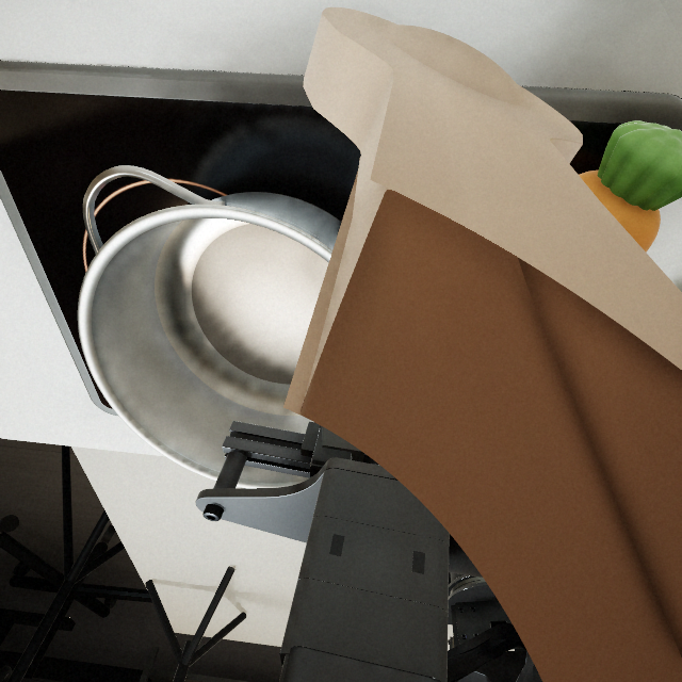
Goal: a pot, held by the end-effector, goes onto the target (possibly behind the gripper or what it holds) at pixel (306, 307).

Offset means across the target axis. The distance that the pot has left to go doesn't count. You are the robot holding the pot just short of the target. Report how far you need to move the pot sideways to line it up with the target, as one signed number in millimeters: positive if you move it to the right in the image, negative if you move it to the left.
+13 mm
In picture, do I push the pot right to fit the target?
Yes
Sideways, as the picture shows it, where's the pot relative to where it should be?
Too far left
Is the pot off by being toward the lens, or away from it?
Toward the lens, 2 mm.
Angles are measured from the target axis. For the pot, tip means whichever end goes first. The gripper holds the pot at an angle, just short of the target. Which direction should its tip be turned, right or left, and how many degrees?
Left, 6 degrees
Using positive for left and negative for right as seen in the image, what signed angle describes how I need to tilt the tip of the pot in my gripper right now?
6°
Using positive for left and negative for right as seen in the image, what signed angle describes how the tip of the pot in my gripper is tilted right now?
-6°
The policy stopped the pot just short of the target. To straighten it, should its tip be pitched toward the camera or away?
Its tip should be pitched toward the camera.
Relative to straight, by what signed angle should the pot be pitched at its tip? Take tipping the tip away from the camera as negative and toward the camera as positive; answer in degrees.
+6°
